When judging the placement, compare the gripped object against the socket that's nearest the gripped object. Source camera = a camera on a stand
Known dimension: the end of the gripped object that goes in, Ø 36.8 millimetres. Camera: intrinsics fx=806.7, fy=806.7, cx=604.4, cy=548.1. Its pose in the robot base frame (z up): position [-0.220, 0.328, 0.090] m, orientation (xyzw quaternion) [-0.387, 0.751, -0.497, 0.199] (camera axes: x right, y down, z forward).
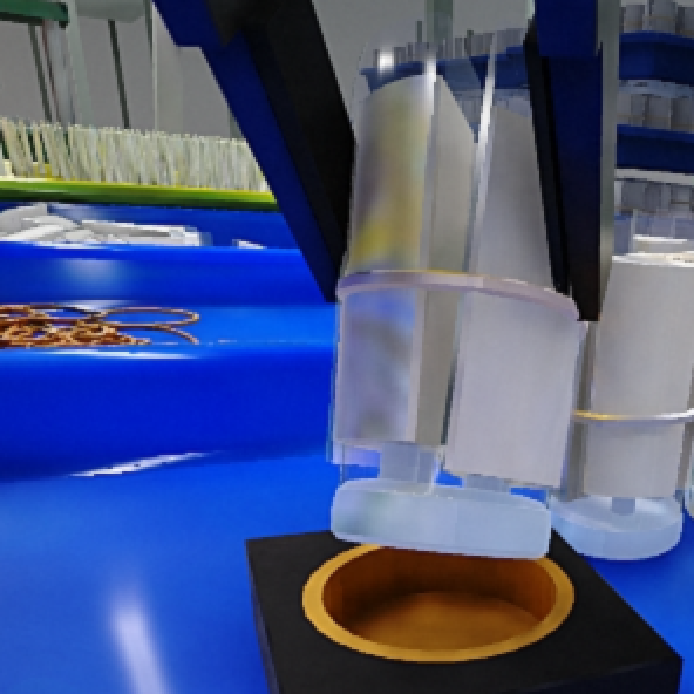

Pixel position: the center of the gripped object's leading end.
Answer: [441, 547]
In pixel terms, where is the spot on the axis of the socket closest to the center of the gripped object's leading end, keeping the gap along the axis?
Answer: [442, 548]
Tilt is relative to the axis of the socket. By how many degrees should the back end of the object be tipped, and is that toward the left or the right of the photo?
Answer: 6°, toward the left.
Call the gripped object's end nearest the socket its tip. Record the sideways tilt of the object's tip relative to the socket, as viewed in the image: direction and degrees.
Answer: Left, 6°
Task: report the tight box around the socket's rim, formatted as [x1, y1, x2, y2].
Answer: [322, 539, 556, 650]
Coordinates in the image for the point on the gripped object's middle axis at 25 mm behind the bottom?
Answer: [456, 402]
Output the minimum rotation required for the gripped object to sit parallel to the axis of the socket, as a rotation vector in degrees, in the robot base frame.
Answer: [-16, -18, 0]
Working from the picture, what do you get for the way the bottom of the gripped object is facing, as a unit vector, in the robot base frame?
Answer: [-0.30, 0.28, -0.91]
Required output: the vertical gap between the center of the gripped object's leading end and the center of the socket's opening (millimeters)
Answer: 7.7 mm
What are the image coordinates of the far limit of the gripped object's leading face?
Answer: [437, 543]
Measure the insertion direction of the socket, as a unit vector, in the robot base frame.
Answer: [0.00, 0.00, -1.00]
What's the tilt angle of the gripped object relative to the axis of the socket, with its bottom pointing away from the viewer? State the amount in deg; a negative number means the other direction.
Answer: -23
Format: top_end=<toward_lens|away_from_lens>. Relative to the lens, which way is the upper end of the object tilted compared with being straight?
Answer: top_end=away_from_lens
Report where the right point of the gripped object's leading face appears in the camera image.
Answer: [546, 558]
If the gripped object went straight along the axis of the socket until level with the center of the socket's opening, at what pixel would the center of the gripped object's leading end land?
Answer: [441, 587]
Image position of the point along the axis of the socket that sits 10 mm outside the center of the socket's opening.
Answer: [442, 536]
